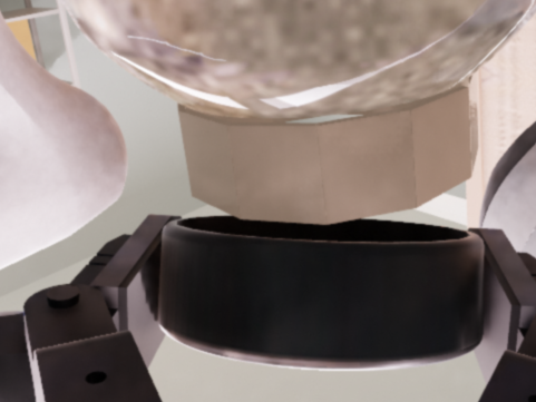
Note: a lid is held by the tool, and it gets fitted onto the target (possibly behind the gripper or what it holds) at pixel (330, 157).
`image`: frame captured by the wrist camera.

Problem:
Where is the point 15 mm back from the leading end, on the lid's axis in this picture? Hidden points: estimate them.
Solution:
(319, 299)
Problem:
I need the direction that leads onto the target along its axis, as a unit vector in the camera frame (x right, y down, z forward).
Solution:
[-0.10, -0.95, -0.28]
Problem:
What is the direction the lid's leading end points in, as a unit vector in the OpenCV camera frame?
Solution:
[0.04, -0.99, 0.10]
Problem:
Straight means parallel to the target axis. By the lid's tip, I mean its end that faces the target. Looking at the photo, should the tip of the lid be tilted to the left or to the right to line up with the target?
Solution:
To the left.
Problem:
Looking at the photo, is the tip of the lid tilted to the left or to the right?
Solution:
To the right.
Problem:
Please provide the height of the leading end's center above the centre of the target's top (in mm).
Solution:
15.0
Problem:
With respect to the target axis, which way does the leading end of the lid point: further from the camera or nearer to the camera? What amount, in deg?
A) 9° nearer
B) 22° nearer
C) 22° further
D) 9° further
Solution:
C
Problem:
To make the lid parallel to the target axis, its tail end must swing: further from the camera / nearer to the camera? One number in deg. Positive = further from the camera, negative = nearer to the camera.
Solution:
+22
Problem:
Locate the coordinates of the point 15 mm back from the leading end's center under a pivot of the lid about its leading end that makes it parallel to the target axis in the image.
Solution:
(327, 288)
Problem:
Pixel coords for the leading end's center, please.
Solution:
(321, 226)
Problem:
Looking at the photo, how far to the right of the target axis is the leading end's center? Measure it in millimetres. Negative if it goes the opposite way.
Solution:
-3.2
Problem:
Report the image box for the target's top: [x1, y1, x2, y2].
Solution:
[188, 113, 478, 224]
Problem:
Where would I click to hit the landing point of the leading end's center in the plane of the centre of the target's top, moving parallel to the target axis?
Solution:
(314, 159)
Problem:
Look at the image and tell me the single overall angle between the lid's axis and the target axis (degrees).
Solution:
24
